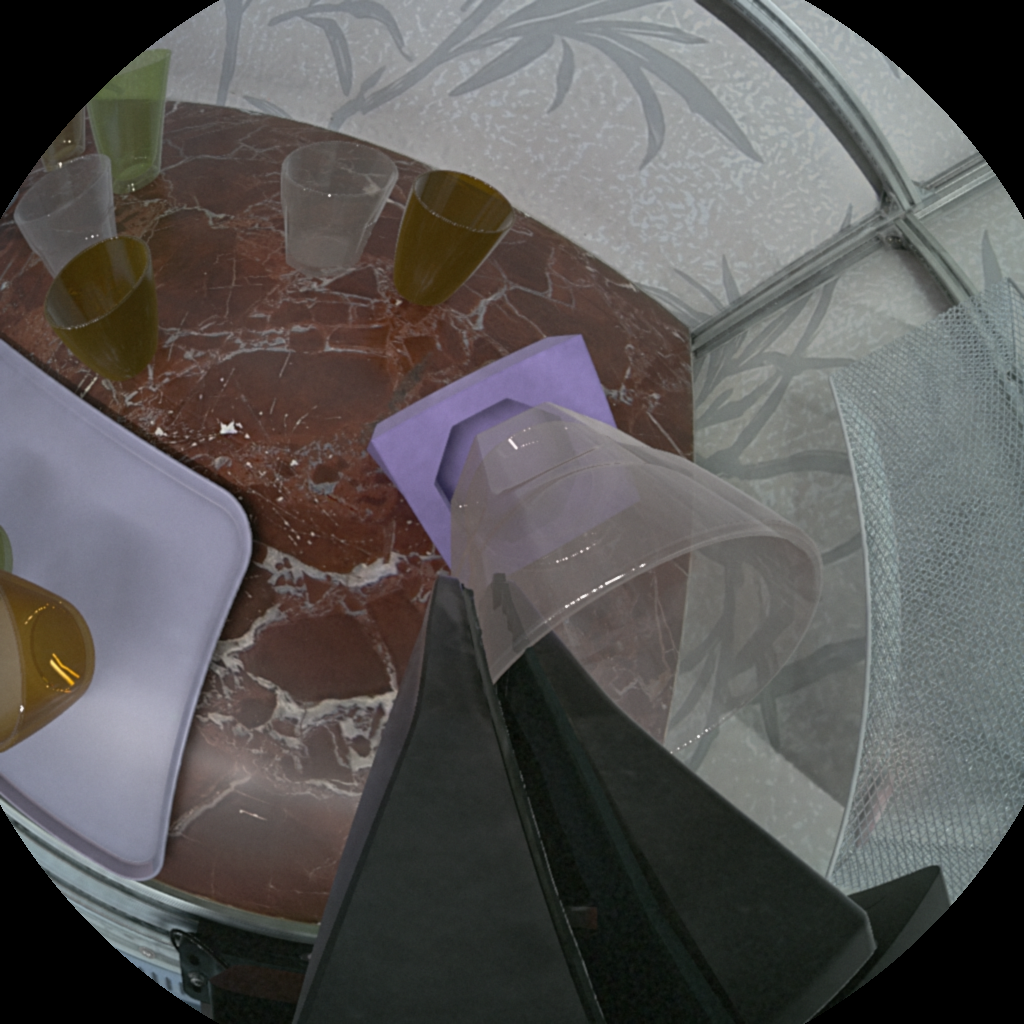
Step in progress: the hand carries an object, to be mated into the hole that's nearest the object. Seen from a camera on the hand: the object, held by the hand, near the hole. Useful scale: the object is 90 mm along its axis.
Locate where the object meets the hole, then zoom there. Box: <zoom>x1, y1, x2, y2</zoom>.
<zoom>310, 260, 830, 780</zoom>
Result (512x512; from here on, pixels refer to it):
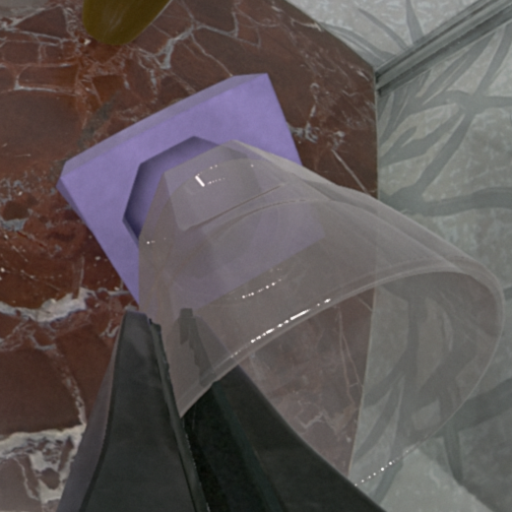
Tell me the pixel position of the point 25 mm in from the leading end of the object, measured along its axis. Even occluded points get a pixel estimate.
(251, 262)
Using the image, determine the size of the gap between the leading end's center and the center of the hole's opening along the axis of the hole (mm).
54.9
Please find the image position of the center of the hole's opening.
(197, 211)
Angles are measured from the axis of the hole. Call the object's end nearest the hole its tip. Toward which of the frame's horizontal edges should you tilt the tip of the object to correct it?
Toward the bottom edge
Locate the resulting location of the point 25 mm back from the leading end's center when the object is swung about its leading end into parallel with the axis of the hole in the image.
(254, 250)
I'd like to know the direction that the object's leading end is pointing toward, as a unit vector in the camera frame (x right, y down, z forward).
[-0.23, -0.51, 0.83]
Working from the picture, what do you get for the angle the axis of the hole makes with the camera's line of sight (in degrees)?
22
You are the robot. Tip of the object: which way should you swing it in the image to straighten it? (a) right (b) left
b
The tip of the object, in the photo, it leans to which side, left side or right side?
right
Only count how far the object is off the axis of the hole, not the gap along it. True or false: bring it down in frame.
True
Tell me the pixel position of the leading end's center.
(228, 225)
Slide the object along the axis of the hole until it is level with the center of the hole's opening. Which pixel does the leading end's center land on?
(192, 190)
